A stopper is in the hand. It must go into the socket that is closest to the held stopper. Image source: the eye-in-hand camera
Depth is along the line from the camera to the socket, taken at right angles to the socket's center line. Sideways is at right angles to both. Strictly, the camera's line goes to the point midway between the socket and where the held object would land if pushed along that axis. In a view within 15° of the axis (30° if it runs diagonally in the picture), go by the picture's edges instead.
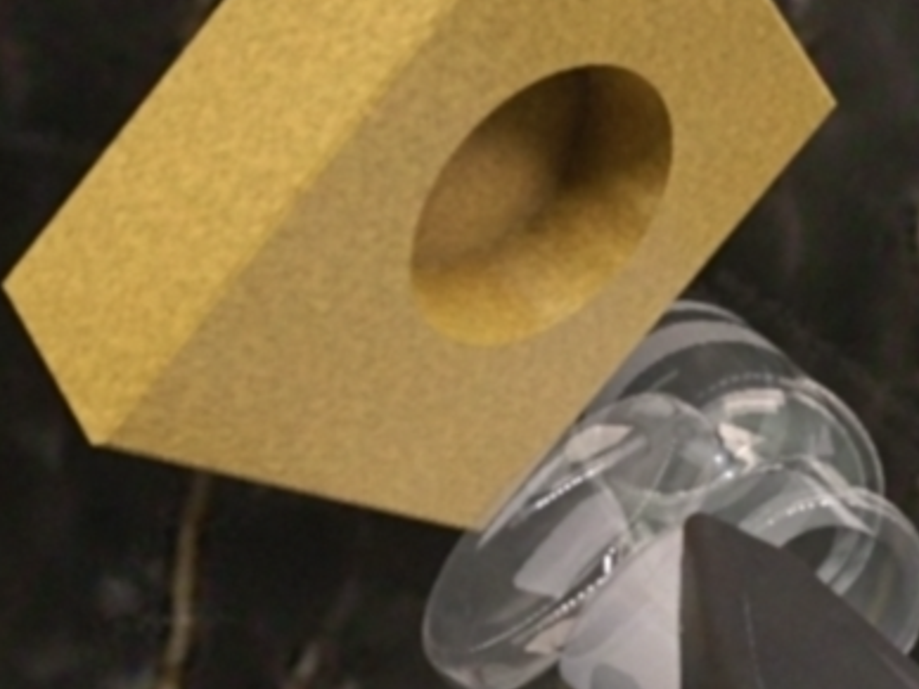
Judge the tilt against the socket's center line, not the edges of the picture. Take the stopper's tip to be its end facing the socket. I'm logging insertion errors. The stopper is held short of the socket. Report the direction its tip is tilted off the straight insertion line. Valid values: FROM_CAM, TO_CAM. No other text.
TO_CAM
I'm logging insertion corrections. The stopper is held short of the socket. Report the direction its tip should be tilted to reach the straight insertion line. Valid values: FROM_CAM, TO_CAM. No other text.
FROM_CAM
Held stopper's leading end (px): (559, 525)
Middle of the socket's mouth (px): (550, 212)
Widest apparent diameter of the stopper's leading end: 364 px
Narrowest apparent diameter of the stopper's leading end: 129 px
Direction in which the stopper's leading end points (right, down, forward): [-0.67, -0.56, 0.48]
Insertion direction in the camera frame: [-0.61, -0.55, 0.57]
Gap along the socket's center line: 29.7 mm
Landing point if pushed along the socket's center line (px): (413, 360)
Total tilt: 6 degrees
